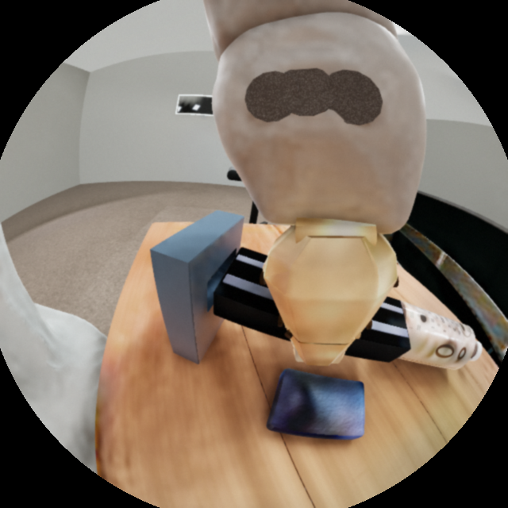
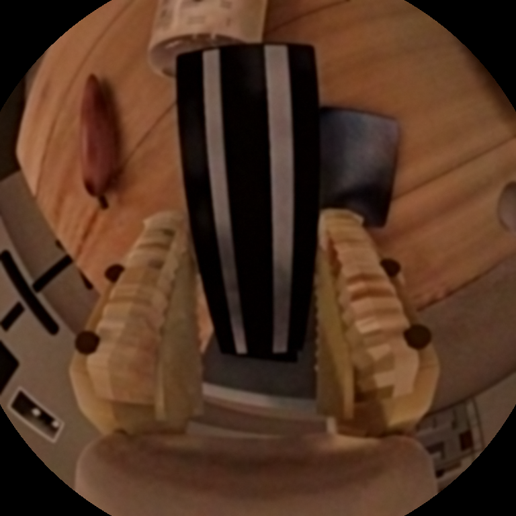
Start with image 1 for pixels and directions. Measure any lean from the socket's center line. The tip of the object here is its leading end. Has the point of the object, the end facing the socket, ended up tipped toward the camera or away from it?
Toward the camera
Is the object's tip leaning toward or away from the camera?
It's leaning toward the camera.
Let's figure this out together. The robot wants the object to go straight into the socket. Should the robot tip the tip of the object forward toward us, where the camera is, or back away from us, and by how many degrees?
Back away from us, 3 degrees.
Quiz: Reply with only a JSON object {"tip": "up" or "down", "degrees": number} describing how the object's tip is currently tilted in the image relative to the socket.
{"tip": "up", "degrees": 3}
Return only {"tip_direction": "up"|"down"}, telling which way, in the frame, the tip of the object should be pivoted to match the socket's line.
{"tip_direction": "down"}
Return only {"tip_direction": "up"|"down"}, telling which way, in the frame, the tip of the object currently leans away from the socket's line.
{"tip_direction": "up"}
